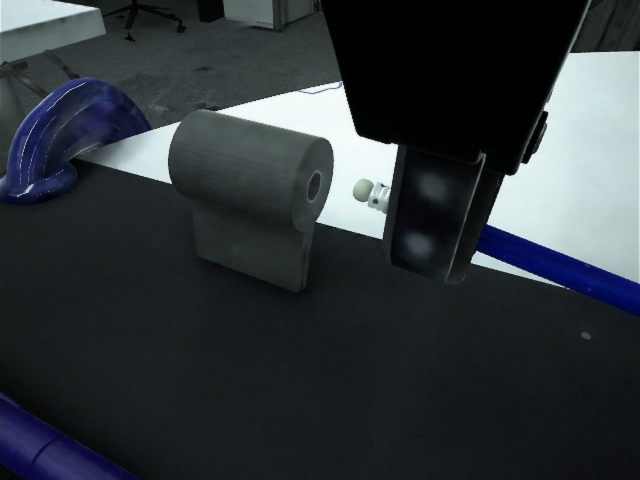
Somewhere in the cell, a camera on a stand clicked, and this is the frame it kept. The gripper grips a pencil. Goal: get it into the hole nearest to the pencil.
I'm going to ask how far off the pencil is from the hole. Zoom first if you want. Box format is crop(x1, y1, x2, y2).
crop(280, 110, 400, 230)
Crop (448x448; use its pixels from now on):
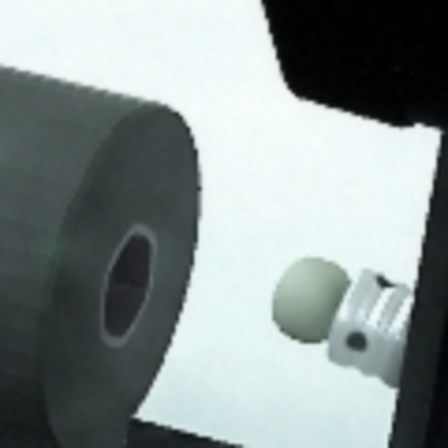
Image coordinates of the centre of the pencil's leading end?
x=275, y=286
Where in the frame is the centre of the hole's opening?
x=128, y=286
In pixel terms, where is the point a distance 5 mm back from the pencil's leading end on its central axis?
x=340, y=311
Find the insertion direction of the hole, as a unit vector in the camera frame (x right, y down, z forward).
[-0.90, -0.29, 0.32]
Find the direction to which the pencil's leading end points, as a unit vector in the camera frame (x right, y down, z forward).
[-0.88, -0.39, 0.25]
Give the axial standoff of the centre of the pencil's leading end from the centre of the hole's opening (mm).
11.6 mm
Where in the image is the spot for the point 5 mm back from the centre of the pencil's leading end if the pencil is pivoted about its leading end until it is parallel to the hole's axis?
x=341, y=303
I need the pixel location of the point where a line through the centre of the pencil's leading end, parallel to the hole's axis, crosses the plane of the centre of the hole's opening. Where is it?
x=129, y=246
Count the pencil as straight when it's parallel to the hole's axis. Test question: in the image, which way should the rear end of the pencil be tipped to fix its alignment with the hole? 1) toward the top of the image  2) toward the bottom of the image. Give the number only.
1
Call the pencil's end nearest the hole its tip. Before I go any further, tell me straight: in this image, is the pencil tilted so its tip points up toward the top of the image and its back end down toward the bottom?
Yes
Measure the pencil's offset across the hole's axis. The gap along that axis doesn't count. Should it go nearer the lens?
No
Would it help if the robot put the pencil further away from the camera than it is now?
Yes
